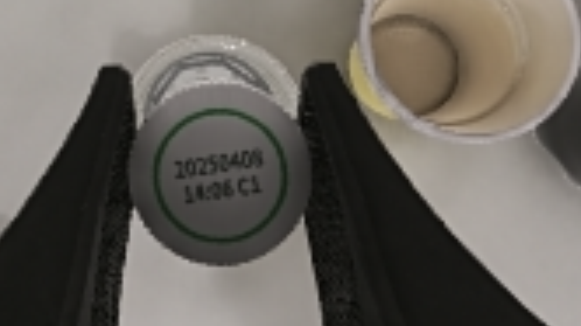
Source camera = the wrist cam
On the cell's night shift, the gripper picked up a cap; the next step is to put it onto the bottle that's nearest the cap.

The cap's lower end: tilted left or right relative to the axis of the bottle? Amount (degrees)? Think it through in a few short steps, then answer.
Lower end at x=217, y=162
10 mm back along its center line: x=219, y=171
If it were straight, that would be at x=217, y=162
The difference has a component of 1.6 px right
At about 5.87 px/mm, that's 1.6 / 5.87 = 0.3 mm
Its upper end leans asin(0.3 / 10) = 2° that way, so its lower end points left
Answer: left, 2 deg
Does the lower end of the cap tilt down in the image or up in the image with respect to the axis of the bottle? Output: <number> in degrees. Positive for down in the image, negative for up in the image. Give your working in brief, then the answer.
Lower end at x=217, y=162
10 mm back along its center line: x=219, y=171
If it were straight, that would be at x=217, y=162
The difference has a component of 9.0 px down in the image
At about 5.95 px/mm, that's 9.0 / 5.95 = 1.5 mm
Its upper end leans asin(1.5 / 10) = 9° that way, so its lower end points up in the image
Answer: -9
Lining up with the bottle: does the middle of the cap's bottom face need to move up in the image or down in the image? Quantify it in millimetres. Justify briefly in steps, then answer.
Lower end at x=217, y=162, bottle at x=208, y=114
Gap along the axis ≈ 19.4 mm
Pushed straight on, it lands at x=217, y=161
Its miss has a component of 47.0 px down in the image
Scale that way ≈ 4.69 px/mm
Offset = 47.0 / 4.69 = 10.0 mm
Answer: up, 10.0 mm
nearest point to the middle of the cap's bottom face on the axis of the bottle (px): x=207, y=107
